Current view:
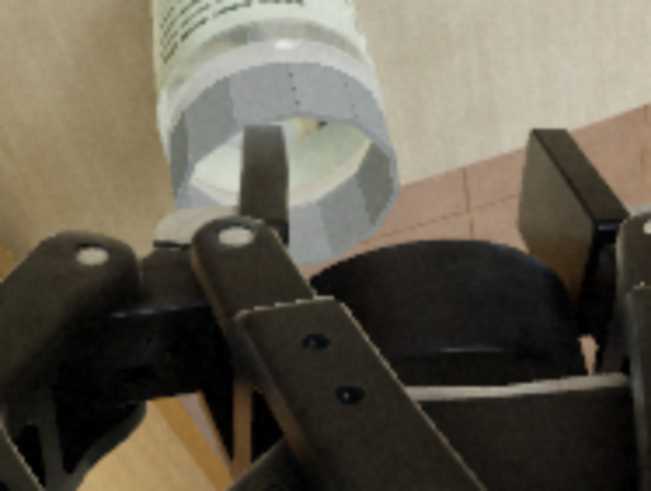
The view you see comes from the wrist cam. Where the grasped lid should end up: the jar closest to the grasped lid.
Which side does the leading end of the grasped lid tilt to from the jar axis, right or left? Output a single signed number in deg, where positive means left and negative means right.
-8
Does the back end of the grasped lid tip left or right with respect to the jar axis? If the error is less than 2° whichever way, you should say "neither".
Left
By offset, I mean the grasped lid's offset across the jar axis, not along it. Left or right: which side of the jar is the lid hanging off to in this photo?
right
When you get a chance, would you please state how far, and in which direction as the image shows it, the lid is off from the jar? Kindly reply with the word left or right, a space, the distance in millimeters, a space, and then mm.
right 15.3 mm
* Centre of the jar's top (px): (290, 198)
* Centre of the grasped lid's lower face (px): (420, 332)
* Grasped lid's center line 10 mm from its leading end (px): (428, 384)
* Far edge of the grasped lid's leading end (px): (435, 402)
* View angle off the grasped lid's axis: 57°
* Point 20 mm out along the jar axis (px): (309, 279)
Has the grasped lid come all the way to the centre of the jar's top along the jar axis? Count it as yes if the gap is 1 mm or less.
No
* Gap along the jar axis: 36.4 mm
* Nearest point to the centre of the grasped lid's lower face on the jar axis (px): (327, 355)
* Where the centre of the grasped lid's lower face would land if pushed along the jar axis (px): (370, 178)
